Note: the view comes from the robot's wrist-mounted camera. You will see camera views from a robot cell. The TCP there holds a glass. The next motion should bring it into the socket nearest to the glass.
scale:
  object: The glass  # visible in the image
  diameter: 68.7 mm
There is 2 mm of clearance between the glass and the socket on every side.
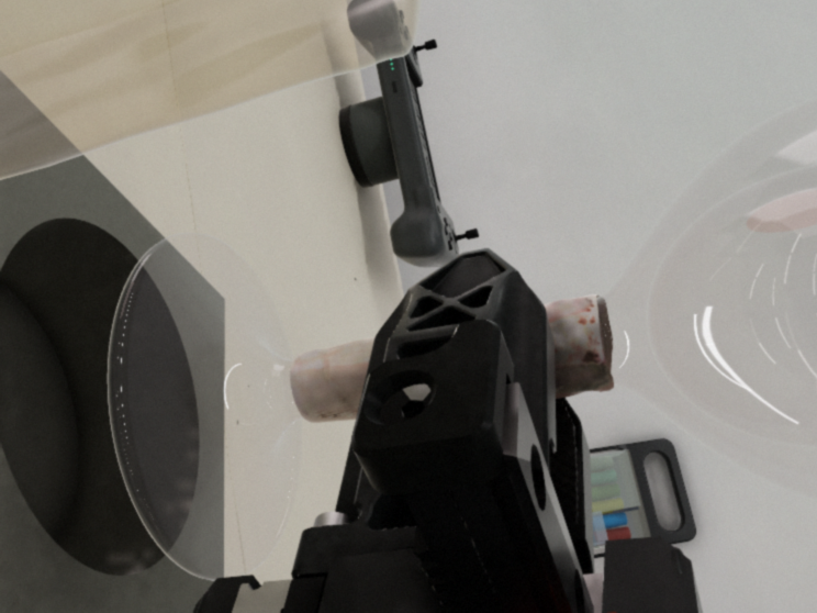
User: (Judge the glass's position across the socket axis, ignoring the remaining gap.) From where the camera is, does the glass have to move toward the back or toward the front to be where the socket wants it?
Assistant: front

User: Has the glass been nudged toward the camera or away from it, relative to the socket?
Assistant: Away from it
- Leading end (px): [216, 401]

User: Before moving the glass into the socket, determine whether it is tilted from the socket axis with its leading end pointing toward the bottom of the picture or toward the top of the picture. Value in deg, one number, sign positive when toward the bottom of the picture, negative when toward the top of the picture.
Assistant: -3.6
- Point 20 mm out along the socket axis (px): [201, 369]
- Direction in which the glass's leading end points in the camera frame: [-0.94, 0.17, 0.28]
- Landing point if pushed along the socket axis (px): [122, 424]
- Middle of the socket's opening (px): [112, 391]
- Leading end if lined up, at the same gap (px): [207, 368]

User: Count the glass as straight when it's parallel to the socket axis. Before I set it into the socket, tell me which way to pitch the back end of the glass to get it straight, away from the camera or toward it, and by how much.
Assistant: Away from the camera by 6.0°

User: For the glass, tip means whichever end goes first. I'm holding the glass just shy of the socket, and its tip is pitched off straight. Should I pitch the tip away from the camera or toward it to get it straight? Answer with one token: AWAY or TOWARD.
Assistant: TOWARD
